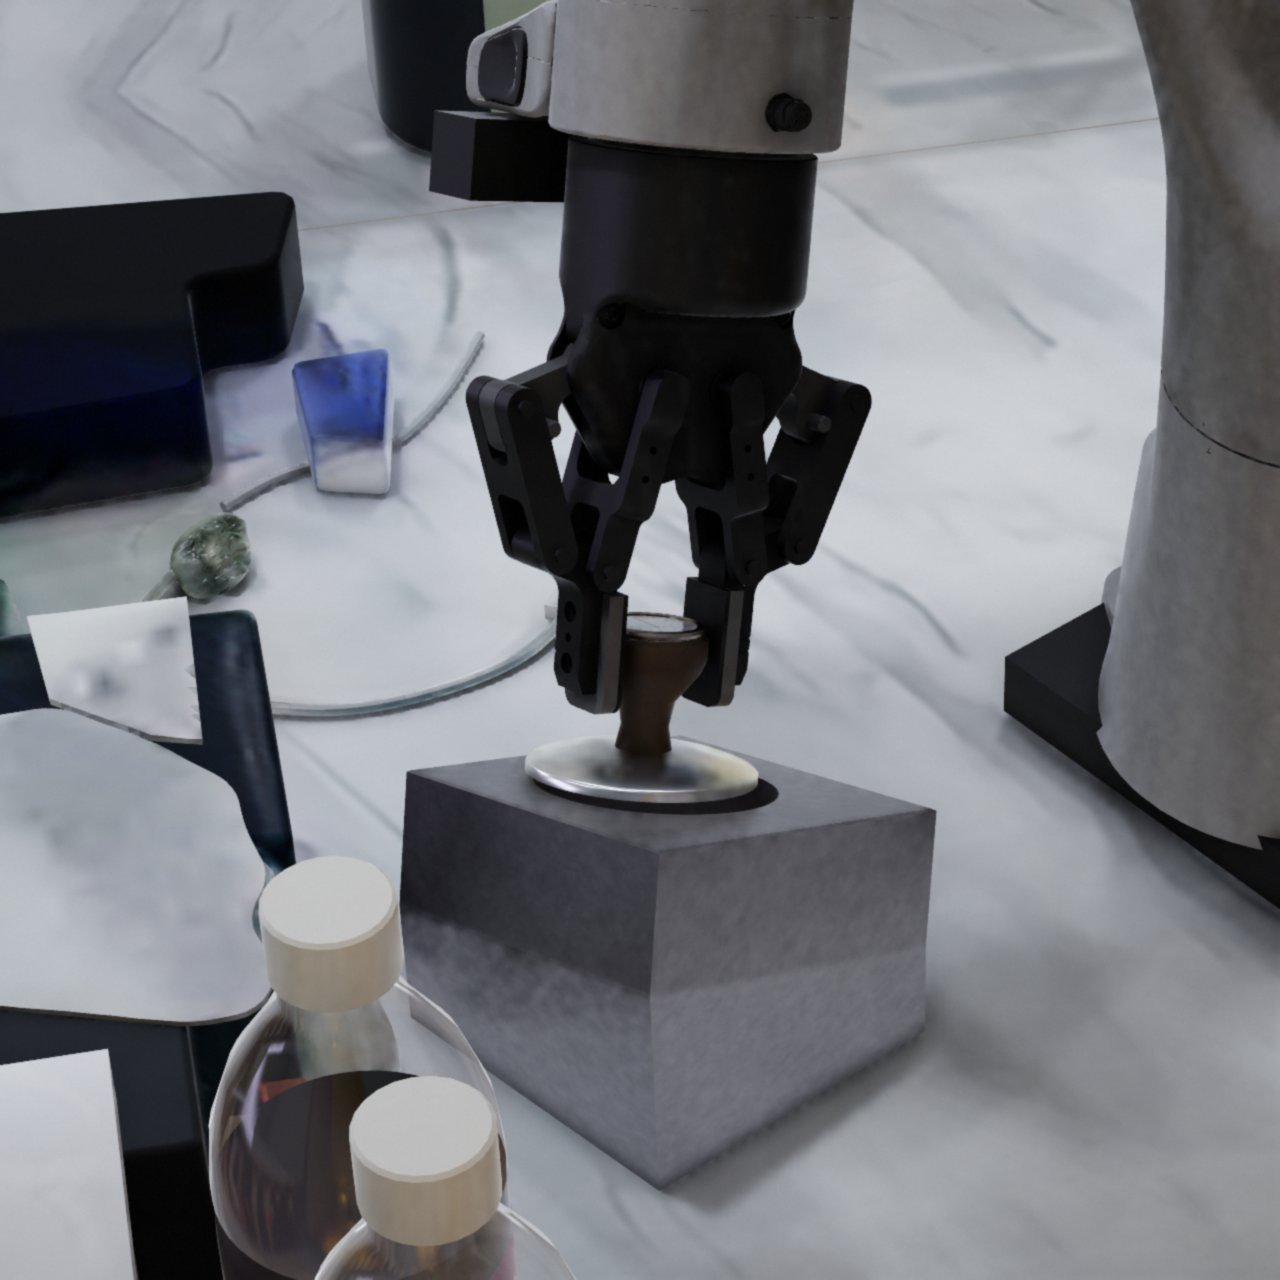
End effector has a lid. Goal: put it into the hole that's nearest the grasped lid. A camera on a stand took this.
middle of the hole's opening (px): [655, 785]
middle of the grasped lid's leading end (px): [641, 774]
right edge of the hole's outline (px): [778, 793]
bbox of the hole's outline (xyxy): [532, 757, 778, 814]
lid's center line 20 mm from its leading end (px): [645, 711]
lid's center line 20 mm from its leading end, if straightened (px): [645, 711]
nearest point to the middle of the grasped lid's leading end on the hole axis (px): [656, 776]
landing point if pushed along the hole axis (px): [640, 783]

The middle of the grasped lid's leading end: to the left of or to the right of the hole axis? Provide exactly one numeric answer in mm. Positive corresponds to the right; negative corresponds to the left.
-4.7

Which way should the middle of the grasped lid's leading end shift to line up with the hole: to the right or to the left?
right

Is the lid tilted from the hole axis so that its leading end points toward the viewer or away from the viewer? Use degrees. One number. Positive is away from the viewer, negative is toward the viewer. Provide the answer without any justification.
1
